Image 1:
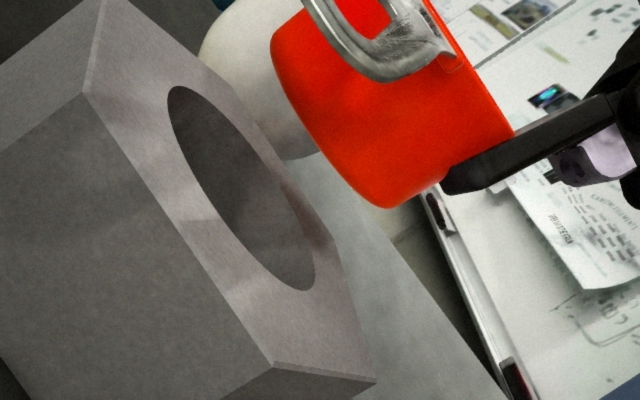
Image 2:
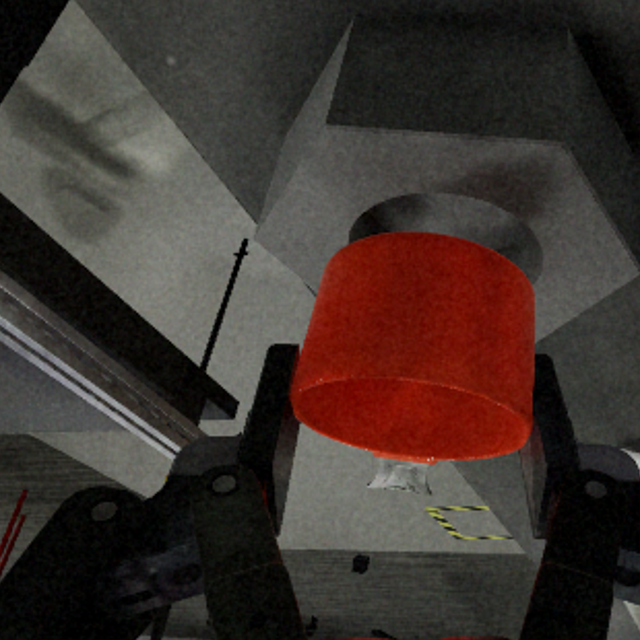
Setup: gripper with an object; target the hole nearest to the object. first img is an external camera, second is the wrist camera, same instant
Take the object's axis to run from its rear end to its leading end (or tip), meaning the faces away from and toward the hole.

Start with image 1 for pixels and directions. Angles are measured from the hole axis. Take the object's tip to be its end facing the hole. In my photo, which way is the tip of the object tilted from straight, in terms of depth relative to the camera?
Away from the camera
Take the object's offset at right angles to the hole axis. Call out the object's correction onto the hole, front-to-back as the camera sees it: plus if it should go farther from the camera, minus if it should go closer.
-17.5 mm
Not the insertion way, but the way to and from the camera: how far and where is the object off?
17.5 mm too far from the camera
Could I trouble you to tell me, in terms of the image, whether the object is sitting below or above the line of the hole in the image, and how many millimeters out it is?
Above, 1.2 mm
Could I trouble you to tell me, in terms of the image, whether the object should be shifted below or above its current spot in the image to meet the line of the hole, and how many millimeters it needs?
Below, 1.2 mm
